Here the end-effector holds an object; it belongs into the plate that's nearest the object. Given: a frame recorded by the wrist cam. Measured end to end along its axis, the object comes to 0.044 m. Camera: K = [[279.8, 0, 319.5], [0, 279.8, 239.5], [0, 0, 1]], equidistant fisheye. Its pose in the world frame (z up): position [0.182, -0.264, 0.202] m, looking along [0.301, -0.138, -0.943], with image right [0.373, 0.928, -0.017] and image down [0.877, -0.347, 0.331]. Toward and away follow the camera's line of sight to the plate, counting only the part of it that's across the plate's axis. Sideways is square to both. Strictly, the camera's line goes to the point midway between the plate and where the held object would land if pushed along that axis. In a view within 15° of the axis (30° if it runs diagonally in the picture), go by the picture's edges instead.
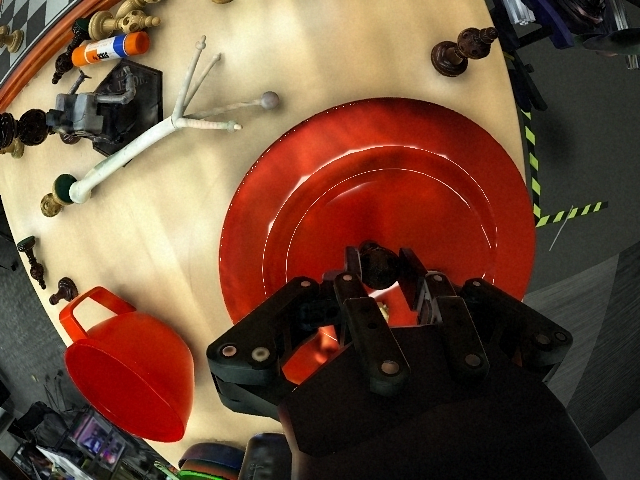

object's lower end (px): (369, 250)
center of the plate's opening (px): (395, 279)
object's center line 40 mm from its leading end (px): (382, 273)
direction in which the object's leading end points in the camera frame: [-0.01, -0.28, 0.96]
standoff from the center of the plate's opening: 0.6 mm
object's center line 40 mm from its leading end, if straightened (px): (379, 277)
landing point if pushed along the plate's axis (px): (369, 250)
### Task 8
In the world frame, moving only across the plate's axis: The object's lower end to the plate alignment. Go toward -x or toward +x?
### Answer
+x
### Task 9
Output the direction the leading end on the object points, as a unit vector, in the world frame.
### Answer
[0.04, -0.05, -1.00]
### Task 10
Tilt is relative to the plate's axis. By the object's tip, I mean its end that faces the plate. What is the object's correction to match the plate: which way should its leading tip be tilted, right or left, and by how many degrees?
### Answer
Right, 3 degrees
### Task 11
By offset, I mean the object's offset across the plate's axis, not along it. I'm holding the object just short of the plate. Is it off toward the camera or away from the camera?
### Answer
It's off toward the camera.
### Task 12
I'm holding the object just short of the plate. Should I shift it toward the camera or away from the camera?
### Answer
I should shift it away from the camera.
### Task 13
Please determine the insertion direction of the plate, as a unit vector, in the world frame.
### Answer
[0.00, 0.00, -1.00]
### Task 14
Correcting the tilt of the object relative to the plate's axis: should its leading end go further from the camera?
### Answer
no
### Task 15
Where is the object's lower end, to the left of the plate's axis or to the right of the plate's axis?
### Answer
left
